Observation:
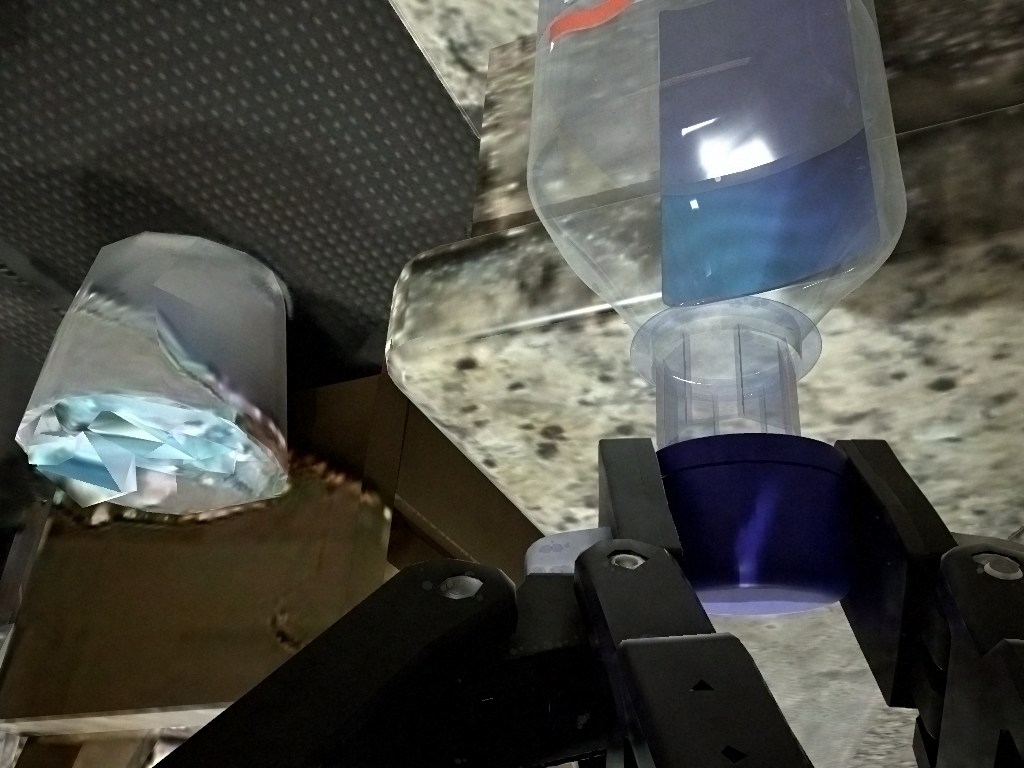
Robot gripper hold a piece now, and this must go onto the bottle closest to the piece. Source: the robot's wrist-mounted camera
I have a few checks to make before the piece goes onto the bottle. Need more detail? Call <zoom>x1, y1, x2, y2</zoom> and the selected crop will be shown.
<zoom>494, 80, 1024, 610</zoom>
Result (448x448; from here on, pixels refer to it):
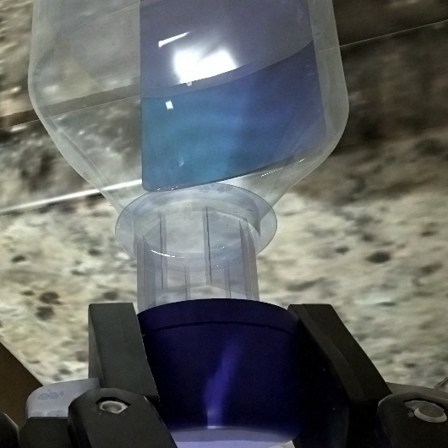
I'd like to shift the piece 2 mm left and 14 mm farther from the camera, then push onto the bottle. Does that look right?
Not yet. Tilt the piece's tail end 10° closer to the camera, pivoting on its leading end. Then make that move, and push it straight on.
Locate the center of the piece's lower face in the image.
(210, 324)
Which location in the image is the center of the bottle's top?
(198, 311)
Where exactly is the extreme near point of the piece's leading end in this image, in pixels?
(209, 297)
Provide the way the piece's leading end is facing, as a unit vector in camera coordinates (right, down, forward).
[0.03, -0.93, 0.36]
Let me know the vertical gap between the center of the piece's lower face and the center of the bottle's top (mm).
10
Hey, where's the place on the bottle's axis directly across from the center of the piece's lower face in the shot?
(201, 359)
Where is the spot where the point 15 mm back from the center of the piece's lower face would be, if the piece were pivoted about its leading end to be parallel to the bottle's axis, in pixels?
(214, 403)
